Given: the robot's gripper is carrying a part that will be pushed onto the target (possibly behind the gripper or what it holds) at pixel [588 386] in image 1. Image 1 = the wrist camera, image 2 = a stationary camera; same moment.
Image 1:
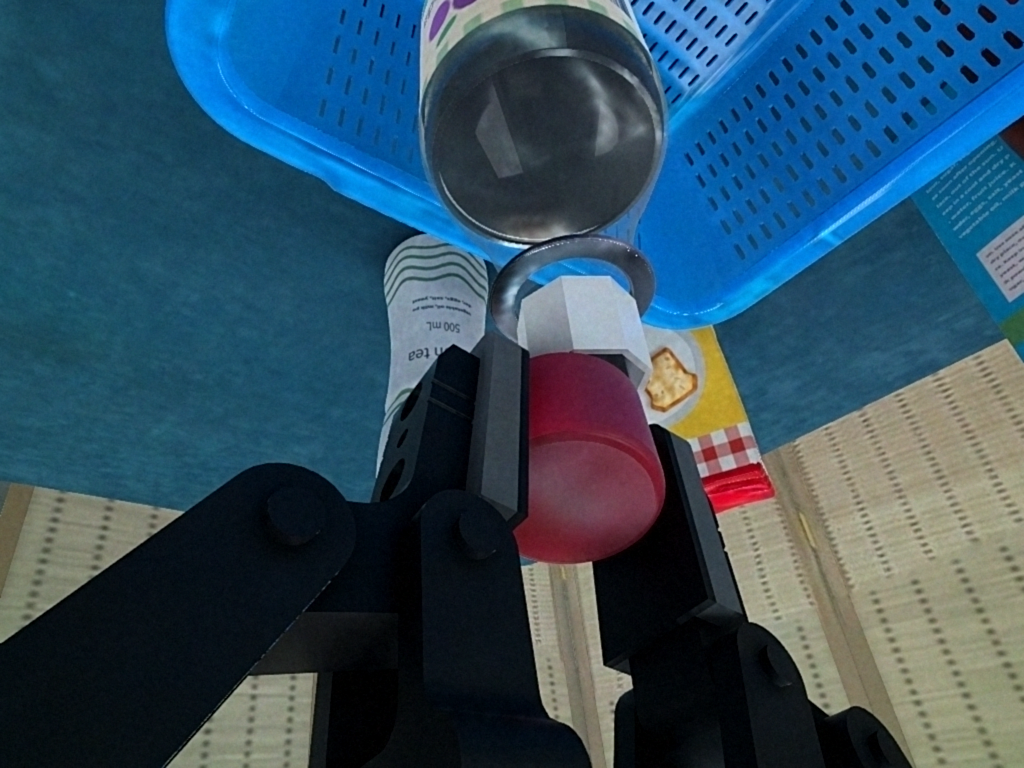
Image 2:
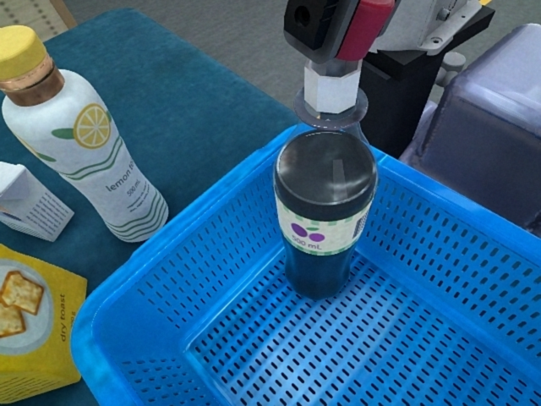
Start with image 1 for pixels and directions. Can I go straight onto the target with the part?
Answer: No. Swing the part's tail end 22° away from the camera, pivoting on its leading end. Shift the part 6.0 mm right. Then push it straight on.
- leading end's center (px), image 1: (560, 422)
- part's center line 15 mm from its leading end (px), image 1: (567, 479)
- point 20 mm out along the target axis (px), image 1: (605, 484)
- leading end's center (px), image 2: (334, 37)
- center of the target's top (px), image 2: (333, 61)
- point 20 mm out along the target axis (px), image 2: (338, 12)
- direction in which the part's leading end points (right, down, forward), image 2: [-0.29, 0.53, 0.80]
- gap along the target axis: 6.9 mm
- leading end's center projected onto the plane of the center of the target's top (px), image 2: (333, 52)
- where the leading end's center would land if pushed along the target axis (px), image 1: (555, 390)
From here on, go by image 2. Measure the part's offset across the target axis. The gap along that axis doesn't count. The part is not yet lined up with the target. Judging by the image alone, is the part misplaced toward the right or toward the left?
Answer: Toward the left
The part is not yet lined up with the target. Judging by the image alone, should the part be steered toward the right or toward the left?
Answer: Toward the right
